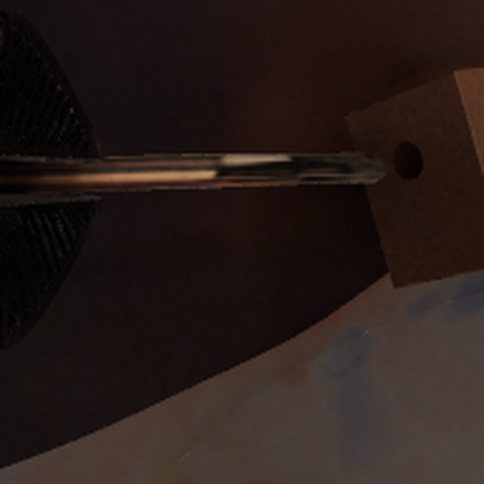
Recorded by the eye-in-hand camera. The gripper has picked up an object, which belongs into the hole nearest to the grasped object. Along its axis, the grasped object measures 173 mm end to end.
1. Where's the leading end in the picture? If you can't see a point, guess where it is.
(380, 167)
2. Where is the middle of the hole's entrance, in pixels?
(407, 160)
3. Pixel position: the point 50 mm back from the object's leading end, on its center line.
(218, 171)
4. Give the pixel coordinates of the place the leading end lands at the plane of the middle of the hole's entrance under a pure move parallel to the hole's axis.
(401, 162)
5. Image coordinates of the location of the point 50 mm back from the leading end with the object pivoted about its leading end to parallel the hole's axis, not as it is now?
(237, 199)
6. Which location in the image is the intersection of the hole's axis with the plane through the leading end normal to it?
(387, 165)
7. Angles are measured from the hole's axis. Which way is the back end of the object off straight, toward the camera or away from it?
Away from the camera, by 7.4°.
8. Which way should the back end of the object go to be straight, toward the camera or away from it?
Toward the camera, by 7.4°.
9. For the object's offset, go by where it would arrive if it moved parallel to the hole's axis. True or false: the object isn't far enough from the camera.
False
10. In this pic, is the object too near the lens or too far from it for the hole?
Too far
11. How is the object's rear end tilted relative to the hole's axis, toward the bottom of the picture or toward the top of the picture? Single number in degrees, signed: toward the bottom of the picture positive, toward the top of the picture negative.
-8.8
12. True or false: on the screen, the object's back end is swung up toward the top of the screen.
True
